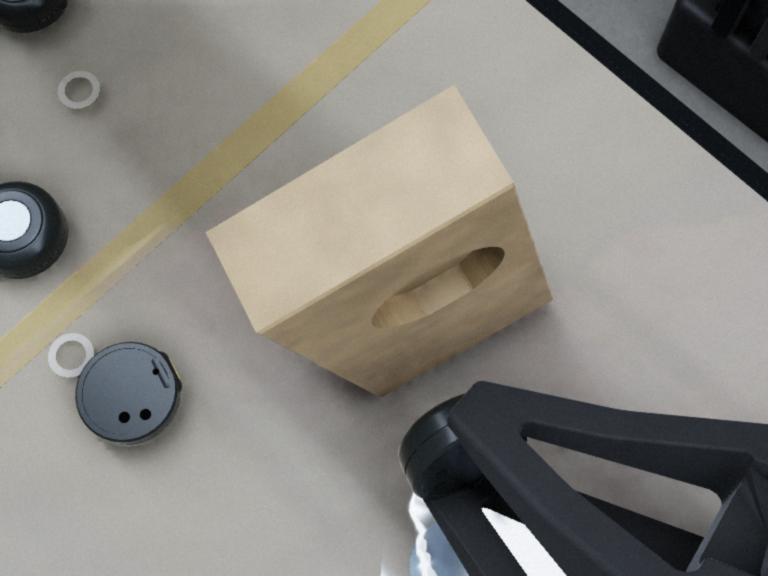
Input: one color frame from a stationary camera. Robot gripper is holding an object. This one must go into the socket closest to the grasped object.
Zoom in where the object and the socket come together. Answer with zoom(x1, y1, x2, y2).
zoom(200, 150, 580, 530)
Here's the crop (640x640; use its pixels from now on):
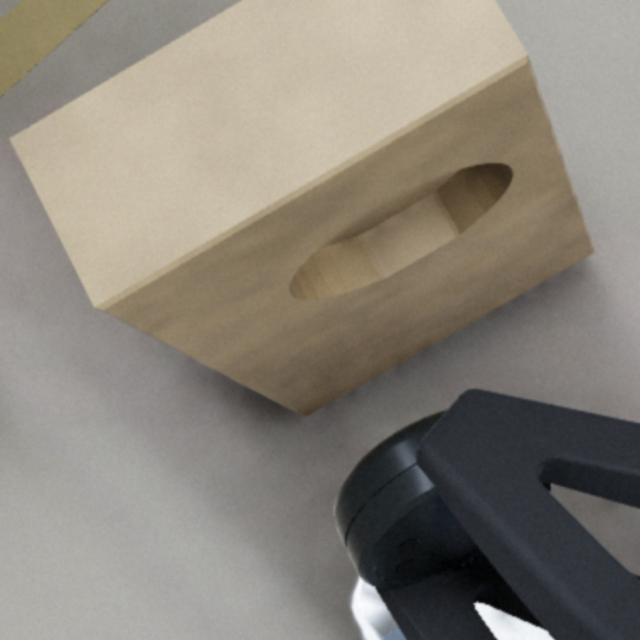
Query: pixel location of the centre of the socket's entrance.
(402, 234)
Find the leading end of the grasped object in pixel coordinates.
(416, 454)
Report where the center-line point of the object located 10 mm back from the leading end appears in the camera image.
(449, 513)
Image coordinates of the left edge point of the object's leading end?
(337, 500)
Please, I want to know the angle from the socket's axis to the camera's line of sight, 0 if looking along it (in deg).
74.9
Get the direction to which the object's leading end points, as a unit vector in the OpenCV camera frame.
[-0.42, -0.73, 0.53]
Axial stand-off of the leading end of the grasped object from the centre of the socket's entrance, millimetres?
25.8 mm
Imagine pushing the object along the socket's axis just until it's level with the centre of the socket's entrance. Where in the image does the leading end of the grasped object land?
(331, 297)
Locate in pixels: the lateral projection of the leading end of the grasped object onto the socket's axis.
(493, 396)
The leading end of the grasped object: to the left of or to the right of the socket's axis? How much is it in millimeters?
13.1 mm left
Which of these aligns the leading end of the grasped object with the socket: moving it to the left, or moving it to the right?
Right
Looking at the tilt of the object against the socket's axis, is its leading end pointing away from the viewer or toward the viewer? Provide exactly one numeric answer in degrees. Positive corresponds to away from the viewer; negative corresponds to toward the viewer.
15.7
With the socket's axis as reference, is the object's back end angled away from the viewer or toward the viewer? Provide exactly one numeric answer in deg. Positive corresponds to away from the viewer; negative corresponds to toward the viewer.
-15.7
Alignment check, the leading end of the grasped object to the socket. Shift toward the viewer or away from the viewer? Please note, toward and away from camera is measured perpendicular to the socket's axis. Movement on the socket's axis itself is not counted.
Toward
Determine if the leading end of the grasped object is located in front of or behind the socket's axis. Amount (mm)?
11.8 mm behind
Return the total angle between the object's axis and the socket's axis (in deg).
15.7
